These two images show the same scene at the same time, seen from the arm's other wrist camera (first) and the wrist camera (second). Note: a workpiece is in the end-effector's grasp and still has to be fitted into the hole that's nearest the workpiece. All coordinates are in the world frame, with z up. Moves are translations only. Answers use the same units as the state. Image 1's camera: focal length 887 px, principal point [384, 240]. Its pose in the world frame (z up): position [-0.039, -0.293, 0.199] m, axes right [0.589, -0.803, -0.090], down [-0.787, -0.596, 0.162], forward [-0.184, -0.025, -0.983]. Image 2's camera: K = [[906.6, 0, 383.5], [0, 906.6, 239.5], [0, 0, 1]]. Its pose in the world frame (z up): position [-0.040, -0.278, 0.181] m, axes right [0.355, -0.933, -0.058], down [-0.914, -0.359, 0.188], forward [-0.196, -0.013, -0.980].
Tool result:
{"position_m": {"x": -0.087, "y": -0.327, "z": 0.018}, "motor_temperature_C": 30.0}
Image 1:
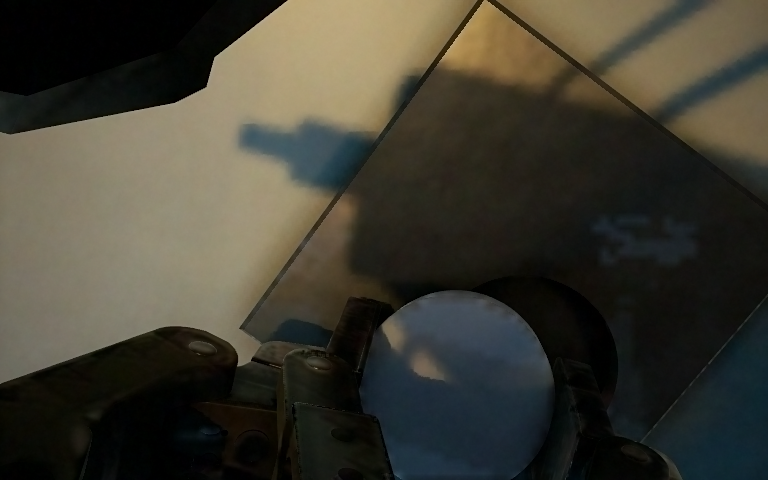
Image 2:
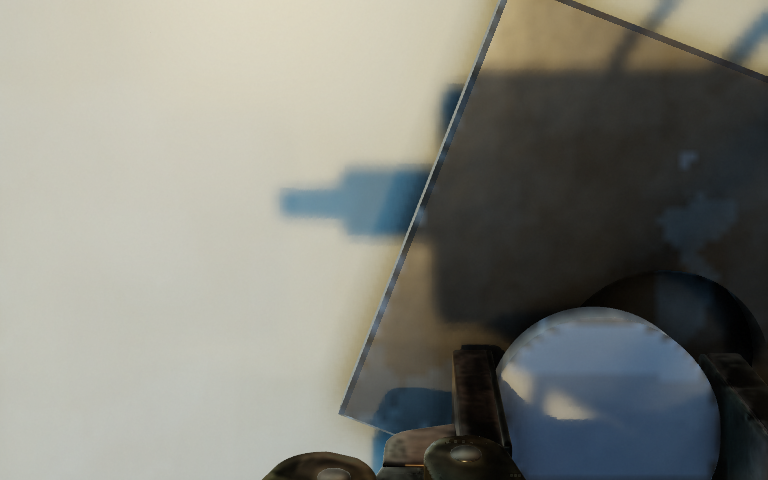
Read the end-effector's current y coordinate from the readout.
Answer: -0.327
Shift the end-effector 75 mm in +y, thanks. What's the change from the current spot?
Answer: {"x": 0.000, "y": 0.075, "z": 0.000}
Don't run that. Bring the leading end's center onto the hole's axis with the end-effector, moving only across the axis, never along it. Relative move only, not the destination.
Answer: {"x": 0.010, "y": -0.010, "z": 0.000}
